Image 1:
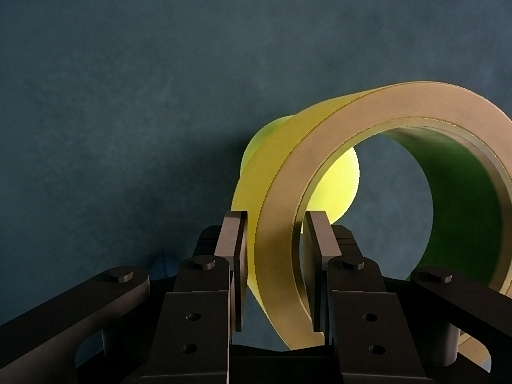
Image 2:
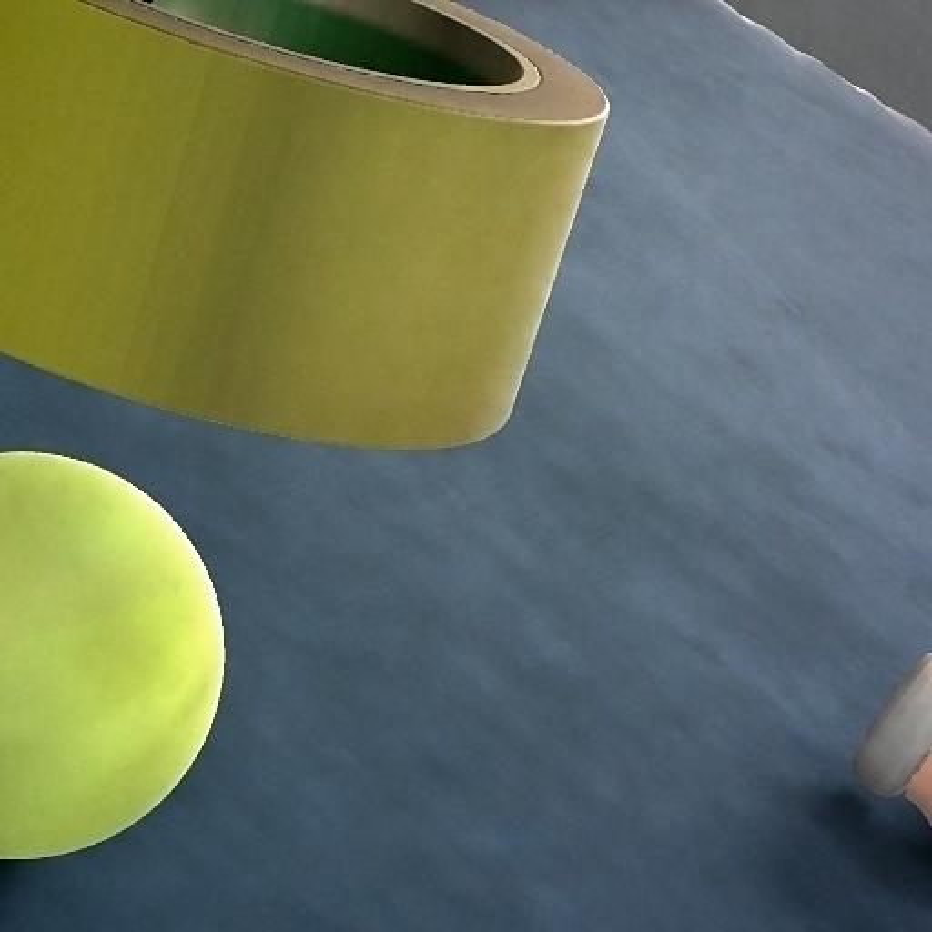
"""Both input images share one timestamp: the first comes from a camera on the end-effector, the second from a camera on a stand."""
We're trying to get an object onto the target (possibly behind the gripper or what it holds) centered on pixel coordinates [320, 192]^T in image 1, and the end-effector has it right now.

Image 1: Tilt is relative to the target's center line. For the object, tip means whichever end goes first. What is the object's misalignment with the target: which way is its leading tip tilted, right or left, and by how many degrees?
Right, 3 degrees
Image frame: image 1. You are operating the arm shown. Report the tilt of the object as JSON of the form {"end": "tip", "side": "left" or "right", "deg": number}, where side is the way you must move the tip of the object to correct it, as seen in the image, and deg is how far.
{"end": "tip", "side": "left", "deg": 3}
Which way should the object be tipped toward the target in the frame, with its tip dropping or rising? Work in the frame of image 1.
rising
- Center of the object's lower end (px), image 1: (352, 218)
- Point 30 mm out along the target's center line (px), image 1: (346, 214)
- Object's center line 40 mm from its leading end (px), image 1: (398, 237)
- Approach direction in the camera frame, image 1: [-0.25, -0.32, 0.92]
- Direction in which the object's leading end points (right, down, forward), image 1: [-0.20, -0.11, 0.97]
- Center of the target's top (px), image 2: (97, 496)
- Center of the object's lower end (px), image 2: (185, 307)
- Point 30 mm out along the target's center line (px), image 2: (172, 340)
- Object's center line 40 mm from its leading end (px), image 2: (257, 55)
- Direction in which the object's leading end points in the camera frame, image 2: [-0.29, 0.91, 0.30]
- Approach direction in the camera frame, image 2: [-0.43, 0.80, 0.42]
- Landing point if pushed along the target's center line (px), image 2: (95, 494)
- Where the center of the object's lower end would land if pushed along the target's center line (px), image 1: (320, 191)
